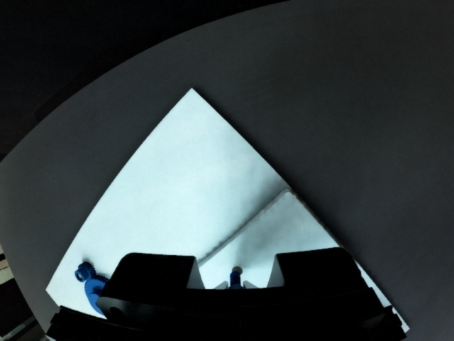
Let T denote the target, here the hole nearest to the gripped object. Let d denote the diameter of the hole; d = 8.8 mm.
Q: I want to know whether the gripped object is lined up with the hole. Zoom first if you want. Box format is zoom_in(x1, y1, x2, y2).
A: zoom_in(210, 240, 310, 340)
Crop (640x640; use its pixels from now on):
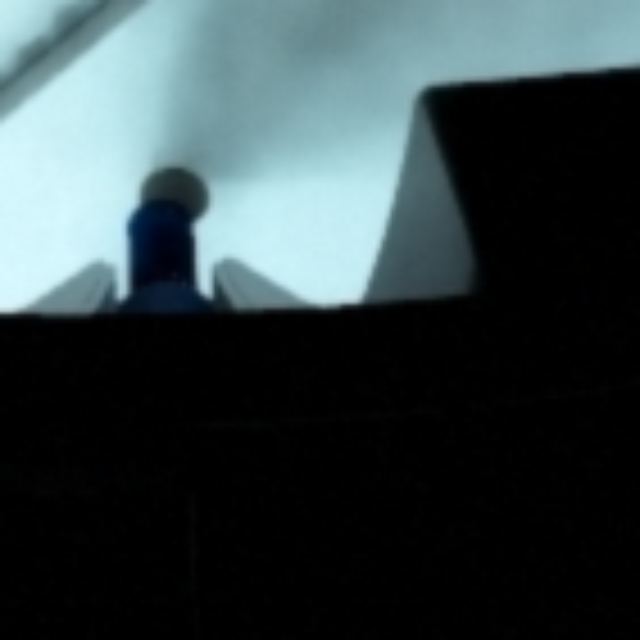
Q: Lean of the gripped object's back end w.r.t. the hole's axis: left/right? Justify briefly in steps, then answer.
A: Leading end at (160, 222)
10 mm back along its center line: (161, 269)
If it were straight, that would be at (151, 264)
The difference has a component of 11.2 px right
At about 8.28 px/mm, that's 11.2 / 8.28 = 1.4 mm
Its back end leans asin(1.4 / 10) = 8° that way, so its leading end points left
So: Right
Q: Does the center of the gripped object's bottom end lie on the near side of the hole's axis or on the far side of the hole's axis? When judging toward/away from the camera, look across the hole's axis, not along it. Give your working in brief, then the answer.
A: Leading end at (160, 222), hole at (174, 197)
Gap along the axis ≈ 3.5 mm
Pushed straight in, it lands at (163, 208)
Its miss has a component of 12.2 px to the far side
Scale that way ≈ 6.37 px/mm
Offset = 12.2 / 6.37 = 1.9 mm
So: Far side
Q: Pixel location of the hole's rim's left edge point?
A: (139, 191)
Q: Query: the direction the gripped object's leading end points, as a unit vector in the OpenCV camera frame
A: [0.01, -0.16, 0.99]
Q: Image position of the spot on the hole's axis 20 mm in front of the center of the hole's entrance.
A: (157, 283)
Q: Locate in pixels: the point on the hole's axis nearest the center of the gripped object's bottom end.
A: (171, 211)
